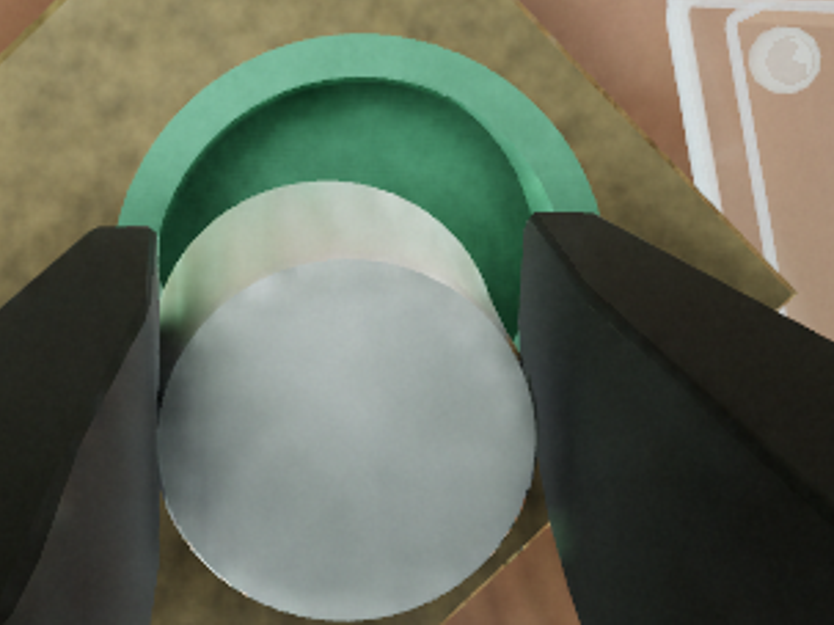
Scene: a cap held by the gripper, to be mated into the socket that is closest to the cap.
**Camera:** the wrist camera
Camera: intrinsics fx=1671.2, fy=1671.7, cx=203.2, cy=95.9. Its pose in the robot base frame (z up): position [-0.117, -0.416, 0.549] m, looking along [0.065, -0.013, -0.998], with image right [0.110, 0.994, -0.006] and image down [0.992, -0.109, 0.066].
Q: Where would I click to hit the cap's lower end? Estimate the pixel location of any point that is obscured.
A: (323, 347)
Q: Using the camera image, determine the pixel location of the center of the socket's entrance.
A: (359, 282)
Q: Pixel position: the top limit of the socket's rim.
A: (360, 76)
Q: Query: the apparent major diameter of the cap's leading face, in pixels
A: 343 px
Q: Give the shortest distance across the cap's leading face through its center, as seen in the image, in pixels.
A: 328 px
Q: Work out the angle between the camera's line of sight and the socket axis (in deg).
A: 11°
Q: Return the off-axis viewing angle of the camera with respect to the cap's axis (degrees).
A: 18°
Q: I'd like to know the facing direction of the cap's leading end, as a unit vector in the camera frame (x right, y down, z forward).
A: [0.00, -0.15, 0.99]
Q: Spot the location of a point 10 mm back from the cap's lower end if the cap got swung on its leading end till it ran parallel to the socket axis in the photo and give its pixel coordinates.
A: (334, 382)
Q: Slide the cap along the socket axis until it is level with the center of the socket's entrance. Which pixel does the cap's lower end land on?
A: (320, 335)
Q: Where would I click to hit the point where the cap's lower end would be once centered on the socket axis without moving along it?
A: (364, 292)
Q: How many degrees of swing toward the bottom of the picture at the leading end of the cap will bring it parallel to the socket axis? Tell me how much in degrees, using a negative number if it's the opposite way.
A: 5
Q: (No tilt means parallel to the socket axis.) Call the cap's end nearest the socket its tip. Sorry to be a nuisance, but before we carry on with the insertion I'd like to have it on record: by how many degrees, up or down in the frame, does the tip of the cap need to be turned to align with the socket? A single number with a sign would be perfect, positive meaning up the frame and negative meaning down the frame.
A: -5°
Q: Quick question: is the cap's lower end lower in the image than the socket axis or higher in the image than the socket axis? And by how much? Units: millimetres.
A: lower, 3.7 mm
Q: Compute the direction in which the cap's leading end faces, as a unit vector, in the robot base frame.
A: [-0.09, 0.00, -1.00]
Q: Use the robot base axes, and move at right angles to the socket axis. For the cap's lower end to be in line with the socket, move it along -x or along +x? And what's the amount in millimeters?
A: -x, 3.4 mm
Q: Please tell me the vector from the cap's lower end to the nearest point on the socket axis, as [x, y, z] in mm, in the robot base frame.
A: [-3.4, 3.1, 0.0]
